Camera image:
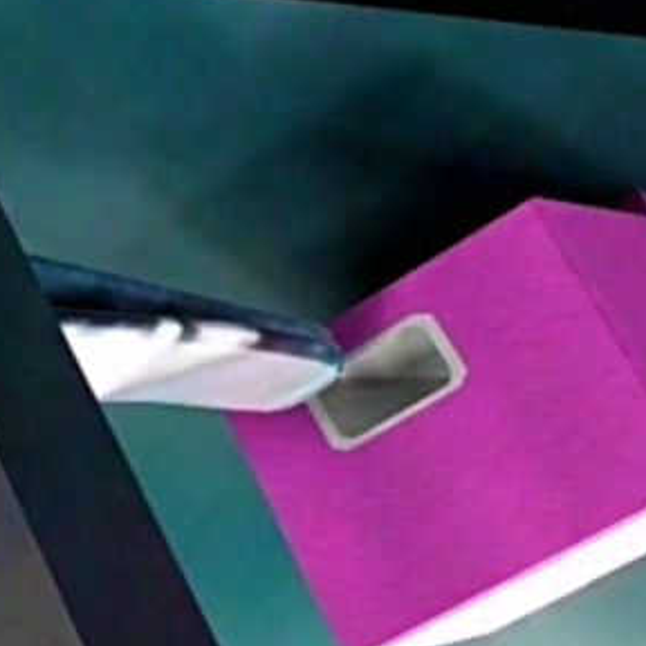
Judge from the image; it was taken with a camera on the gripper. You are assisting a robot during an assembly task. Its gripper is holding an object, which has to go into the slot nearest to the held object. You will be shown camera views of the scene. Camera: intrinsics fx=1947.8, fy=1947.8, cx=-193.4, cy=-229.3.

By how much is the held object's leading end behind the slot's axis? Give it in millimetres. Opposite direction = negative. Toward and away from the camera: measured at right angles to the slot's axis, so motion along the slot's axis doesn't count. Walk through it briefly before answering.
Leading end at (310, 373), slot at (381, 382)
Gap along the axis ≈ 3.9 mm
Pushed straight in, it lands at (332, 373)
Its miss has a component of 48.8 px away from the viewer
Scale that way ≈ 11.39 px/mm
Offset = 48.8 / 11.39 = 4.3 mm
Answer: +4.3

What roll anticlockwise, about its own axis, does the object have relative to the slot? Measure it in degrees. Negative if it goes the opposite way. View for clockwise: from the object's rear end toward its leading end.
+3

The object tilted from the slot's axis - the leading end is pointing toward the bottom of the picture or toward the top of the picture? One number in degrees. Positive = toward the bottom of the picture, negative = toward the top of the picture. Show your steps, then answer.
Leading end at (310, 373)
30 mm back along its center line: (108, 346)
If it were straight, that would be at (113, 375)
The difference has a component of 29.0 px toward the top of the picture
At about 14.86 px/mm, that's 29.0 / 14.86 = 2.0 mm
Its rear end leans asin(2.0 / 30) = 4° that way, so its leading end points toward the bottom of the picture
Answer: +4

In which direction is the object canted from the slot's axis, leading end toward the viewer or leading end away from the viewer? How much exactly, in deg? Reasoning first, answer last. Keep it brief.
If it were straight, the object would be seen about 27° from end-on
It's seen about 27° from end-on
Its rear end leans 27 - 27 = 0°
Answer: 0°

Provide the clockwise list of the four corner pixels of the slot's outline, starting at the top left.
(310, 384), (421, 318), (456, 380), (342, 445)

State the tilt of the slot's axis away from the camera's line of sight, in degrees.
25°

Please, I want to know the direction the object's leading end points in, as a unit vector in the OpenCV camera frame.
[0.66, 0.28, 0.70]

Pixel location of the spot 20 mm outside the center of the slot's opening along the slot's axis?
(264, 383)

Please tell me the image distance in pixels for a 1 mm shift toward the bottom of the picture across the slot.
12.9

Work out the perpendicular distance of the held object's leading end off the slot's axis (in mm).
4.3 mm
